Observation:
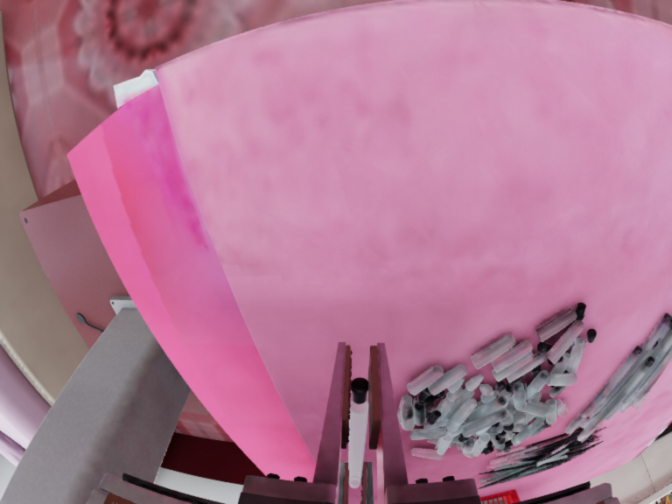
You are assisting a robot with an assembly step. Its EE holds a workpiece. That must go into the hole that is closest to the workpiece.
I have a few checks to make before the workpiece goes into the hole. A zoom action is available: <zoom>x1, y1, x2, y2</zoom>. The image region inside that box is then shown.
<zoom>300, 340, 400, 440</zoom>
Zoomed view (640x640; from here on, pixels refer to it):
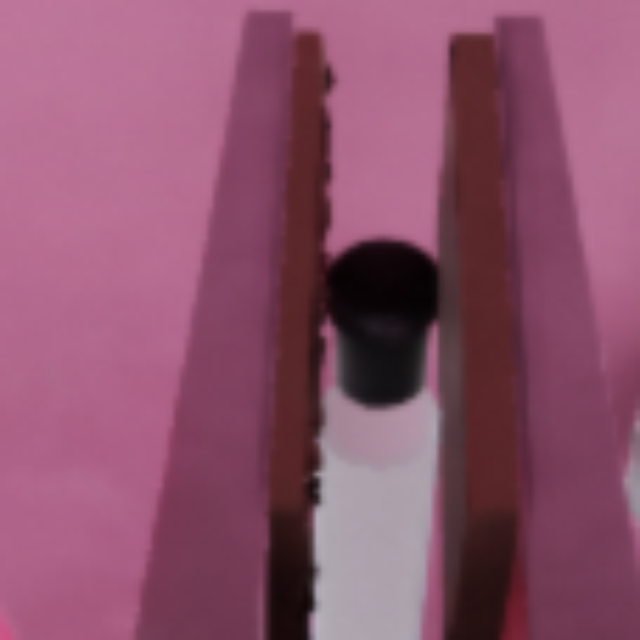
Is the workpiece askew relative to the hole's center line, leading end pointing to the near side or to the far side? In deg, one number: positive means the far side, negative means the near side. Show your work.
Leading end at (380, 373)
10 mm back along its center line: (383, 289)
If it were straight, that would be at (384, 296)
The difference has a component of 6.7 px to the far side
At about 10.55 px/mm, that's 6.7 / 10.55 = 0.6 mm
Its rear end leans asin(0.6 / 10) = 3° that way, so its leading end points to the near side
Final answer: -3
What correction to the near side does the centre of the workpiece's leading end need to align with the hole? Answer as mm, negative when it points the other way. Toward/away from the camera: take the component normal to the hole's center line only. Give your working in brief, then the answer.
Leading end at (380, 373), hole at (378, 419)
Gap along the axis ≈ 2.7 mm
Pushed straight in, it lands at (380, 393)
Its miss has a component of 26.2 px to the far side
Scale that way ≈ 10.36 px/mm
Offset = 26.2 / 10.36 = 2.5 mm
Final answer: +2.5
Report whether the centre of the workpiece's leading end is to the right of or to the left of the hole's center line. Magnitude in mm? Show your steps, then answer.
Leading end at (380, 373), hole at (378, 419)
Gap along the axis ≈ 2.7 mm
Pushed straight in, it lands at (380, 393)
Its miss has a component of 0.5 px right
Scale that way ≈ 13.02 px/mm
Offset = 0.5 / 13.02 = 0.0 mm
Final answer: 0.0 mm
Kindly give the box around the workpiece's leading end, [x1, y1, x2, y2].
[334, 339, 427, 409]
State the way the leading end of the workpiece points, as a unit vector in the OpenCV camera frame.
[0.03, 0.91, 0.42]
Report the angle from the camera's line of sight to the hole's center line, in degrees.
34 degrees
